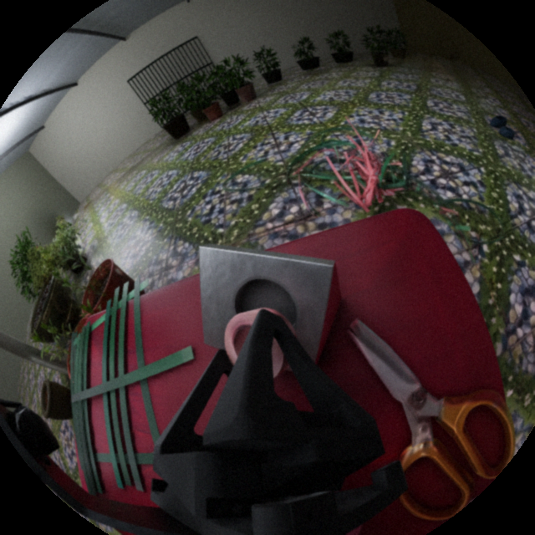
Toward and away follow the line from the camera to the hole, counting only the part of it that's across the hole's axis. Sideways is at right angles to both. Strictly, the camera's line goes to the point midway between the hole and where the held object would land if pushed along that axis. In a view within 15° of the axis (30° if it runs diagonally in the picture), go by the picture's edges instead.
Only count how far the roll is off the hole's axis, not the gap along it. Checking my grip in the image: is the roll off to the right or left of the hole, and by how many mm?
Right, 14 mm
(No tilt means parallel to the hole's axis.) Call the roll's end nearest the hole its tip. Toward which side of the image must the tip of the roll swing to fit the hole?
Left
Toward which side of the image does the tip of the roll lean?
Right
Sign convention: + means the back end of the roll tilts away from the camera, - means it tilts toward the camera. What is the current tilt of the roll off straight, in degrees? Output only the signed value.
-4
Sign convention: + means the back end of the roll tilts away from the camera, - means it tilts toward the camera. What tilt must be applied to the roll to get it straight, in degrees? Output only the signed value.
+4
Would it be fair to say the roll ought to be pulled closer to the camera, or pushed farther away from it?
pulled
